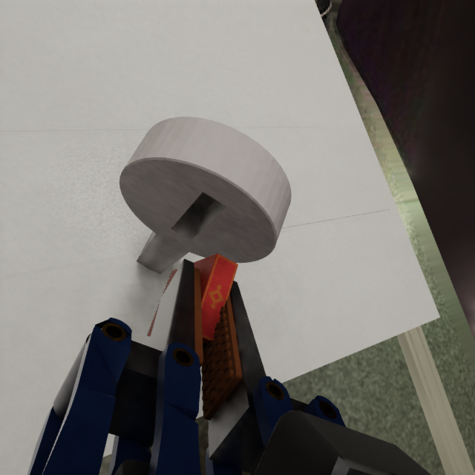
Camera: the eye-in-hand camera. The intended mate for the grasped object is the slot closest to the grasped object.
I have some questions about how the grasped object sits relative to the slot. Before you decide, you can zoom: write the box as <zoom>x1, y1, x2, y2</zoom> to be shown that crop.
<zoom>150, 150, 320, 320</zoom>
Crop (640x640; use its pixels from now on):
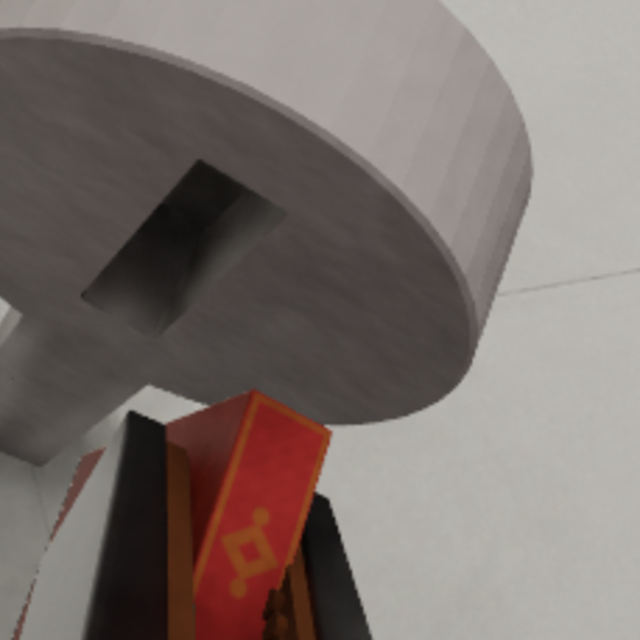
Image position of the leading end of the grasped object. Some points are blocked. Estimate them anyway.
[195, 444]
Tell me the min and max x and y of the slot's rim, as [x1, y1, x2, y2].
[78, 158, 290, 340]
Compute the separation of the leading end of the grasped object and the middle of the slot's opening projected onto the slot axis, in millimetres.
21 mm
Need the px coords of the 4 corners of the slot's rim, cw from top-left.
[198, 158], [290, 213], [154, 340], [78, 297]
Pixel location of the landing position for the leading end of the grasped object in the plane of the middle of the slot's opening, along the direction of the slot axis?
[258, 300]
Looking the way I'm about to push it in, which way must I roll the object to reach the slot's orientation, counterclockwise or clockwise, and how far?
Counterclockwise, 8.7°.
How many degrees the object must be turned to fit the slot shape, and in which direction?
8.7° counterclockwise
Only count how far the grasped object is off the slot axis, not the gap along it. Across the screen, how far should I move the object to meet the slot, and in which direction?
11 mm to the left
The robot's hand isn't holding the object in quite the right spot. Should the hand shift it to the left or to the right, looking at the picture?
It should shift it to the left.
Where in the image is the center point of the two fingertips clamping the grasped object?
[185, 546]
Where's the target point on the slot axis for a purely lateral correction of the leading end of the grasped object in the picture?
[105, 402]
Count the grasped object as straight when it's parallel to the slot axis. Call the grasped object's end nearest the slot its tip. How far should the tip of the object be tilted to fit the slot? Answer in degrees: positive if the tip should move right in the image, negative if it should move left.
+4.7°
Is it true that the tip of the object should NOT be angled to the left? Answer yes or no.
yes
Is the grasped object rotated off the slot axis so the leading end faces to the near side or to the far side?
near side
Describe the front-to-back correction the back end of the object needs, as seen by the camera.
Leaning toward the camera
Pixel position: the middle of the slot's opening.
[174, 259]
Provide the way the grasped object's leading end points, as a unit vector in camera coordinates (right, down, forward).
[0.27, -0.86, 0.43]
